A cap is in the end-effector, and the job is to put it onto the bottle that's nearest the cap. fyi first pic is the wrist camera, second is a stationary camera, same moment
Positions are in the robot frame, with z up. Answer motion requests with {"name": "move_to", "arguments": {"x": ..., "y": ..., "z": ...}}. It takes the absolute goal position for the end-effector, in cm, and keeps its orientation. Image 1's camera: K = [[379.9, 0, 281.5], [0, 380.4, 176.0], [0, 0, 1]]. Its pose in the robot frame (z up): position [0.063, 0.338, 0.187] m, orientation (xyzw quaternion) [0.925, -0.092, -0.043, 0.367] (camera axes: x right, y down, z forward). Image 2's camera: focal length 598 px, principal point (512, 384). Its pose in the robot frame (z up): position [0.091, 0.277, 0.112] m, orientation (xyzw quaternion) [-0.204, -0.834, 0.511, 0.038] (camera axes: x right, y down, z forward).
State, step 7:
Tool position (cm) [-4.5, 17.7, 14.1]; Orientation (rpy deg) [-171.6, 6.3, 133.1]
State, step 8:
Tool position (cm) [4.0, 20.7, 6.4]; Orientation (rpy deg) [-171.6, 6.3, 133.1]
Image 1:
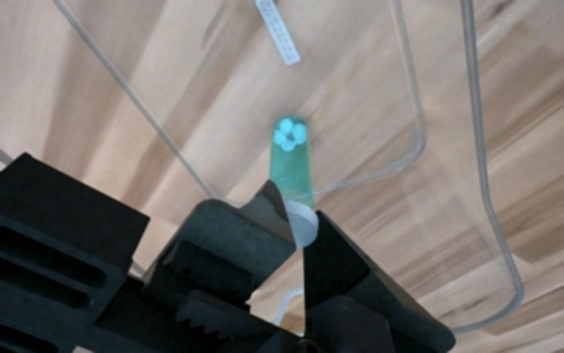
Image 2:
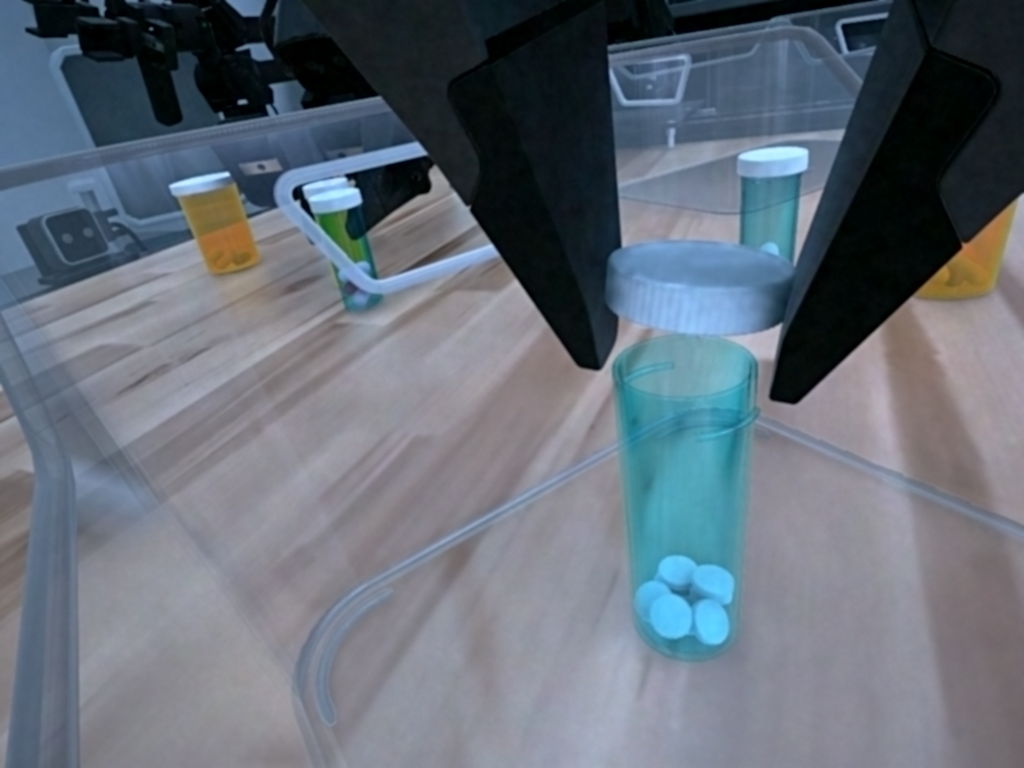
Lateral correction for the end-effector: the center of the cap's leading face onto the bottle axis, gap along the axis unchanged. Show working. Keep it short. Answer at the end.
Now at [4.0, 20.7, 6.4]
Move by [0.0, -0.3, 0.0]
x: 4.0 + 0.0 = 4.0
y: 20.7 - 0.3 = 20.4
z: 6.4 + 0.0 = 6.4
Final answer: {"name": "move_to", "arguments": {"x": 4.0, "y": 20.4, "z": 6.4}}
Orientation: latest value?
[-171.6, 6.3, 133.1]
